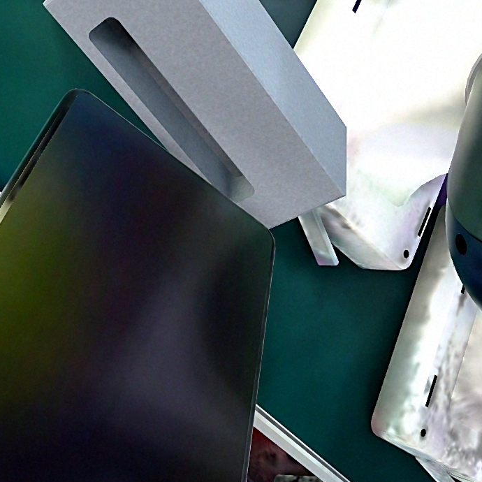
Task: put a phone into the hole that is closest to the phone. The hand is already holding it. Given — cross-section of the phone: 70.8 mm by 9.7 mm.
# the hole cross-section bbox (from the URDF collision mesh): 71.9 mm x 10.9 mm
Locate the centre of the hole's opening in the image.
(176, 118)
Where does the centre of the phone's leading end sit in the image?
(172, 169)
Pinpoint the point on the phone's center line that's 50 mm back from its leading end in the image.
(128, 300)
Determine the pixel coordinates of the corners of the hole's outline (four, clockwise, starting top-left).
(85, 35), (112, 13), (258, 192), (230, 206)
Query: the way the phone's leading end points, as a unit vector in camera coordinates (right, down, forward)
[0.25, -0.66, 0.71]
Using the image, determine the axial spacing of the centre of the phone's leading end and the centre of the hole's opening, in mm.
26.7 mm
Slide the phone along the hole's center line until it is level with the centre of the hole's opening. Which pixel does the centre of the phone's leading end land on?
(189, 118)
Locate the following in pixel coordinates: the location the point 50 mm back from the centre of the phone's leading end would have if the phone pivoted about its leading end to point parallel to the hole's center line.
(128, 301)
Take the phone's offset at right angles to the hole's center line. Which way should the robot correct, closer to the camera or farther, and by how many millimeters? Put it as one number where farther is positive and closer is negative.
+1.4 mm
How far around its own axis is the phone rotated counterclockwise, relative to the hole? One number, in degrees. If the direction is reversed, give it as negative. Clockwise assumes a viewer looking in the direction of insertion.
14
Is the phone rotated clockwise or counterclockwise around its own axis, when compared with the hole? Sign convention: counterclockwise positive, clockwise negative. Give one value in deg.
14
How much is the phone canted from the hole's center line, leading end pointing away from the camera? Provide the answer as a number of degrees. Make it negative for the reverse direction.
0
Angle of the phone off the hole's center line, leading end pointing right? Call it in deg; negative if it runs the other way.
0
